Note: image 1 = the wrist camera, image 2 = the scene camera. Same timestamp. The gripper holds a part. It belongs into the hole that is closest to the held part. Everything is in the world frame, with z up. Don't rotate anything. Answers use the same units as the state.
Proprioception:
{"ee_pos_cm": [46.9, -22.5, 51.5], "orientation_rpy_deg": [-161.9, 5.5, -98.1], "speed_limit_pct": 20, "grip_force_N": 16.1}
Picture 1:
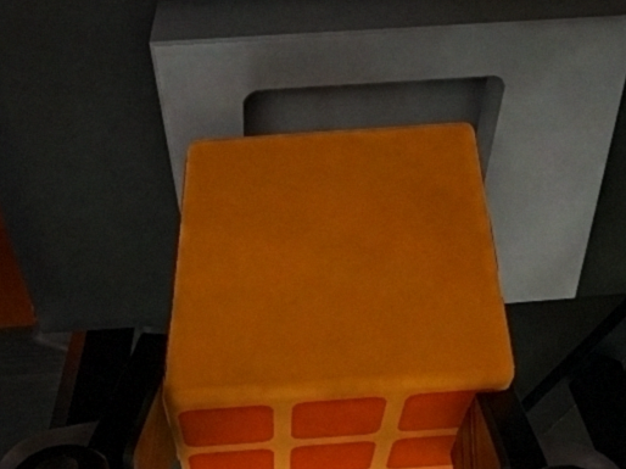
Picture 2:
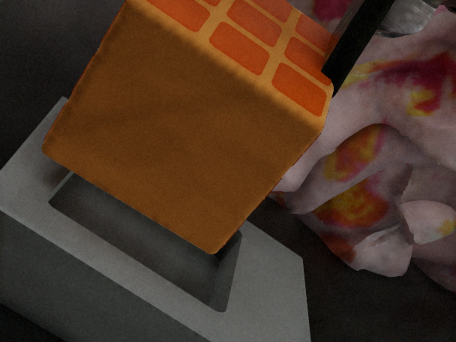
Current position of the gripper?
[46.9, -22.5, 51.5]
